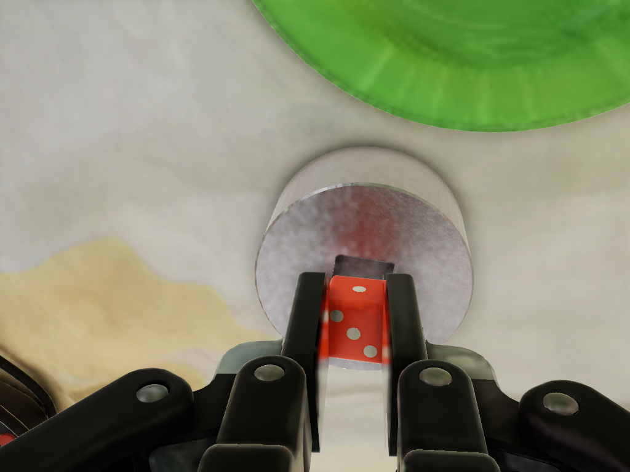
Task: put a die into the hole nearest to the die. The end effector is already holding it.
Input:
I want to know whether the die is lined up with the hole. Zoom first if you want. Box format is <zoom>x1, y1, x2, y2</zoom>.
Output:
<zoom>280, 260, 430, 410</zoom>
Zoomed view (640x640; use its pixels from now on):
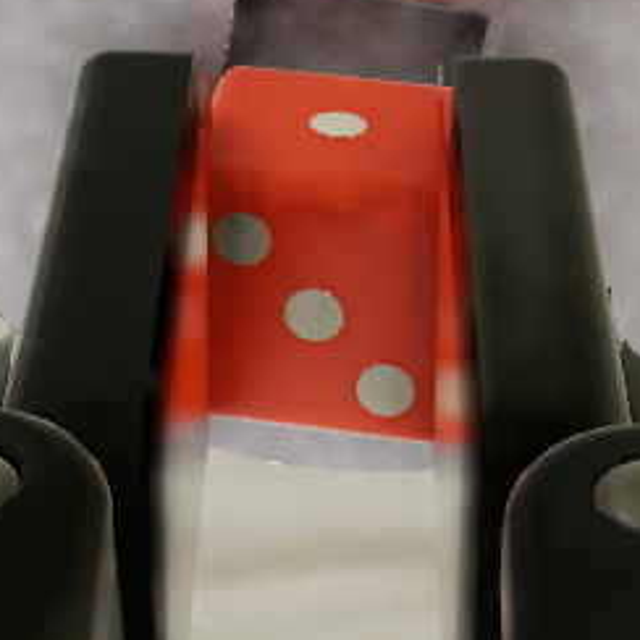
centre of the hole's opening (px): (349, 107)
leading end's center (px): (347, 188)
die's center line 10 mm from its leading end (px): (326, 267)
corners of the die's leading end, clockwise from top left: (224, 56), (486, 82), (468, 317), (215, 288)
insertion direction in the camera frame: [0.11, -0.45, 0.89]
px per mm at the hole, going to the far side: 13.7
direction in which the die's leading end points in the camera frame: [0.18, -0.34, 0.92]
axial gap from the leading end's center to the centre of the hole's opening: 8.9 mm
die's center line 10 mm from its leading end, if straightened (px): (338, 286)
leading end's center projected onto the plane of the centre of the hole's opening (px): (354, 109)

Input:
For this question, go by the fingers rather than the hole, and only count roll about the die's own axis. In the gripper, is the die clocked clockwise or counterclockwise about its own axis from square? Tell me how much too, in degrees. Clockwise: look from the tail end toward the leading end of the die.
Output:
2 degrees clockwise

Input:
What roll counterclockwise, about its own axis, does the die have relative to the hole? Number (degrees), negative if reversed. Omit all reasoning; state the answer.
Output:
7

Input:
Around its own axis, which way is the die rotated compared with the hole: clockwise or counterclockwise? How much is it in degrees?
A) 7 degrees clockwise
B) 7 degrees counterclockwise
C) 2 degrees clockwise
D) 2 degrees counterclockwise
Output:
B

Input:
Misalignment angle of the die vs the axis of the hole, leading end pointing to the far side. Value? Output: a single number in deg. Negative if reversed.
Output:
6

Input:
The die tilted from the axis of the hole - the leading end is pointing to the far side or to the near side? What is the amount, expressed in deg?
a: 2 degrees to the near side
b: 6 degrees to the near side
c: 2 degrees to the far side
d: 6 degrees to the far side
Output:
d

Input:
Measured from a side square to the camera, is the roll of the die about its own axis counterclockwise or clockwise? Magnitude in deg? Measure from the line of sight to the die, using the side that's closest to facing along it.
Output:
10 degrees counterclockwise

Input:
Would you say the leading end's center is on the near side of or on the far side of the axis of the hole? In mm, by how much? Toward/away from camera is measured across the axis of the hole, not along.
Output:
0.1 mm to the far side

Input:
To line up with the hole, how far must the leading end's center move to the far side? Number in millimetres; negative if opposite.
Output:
-0.1
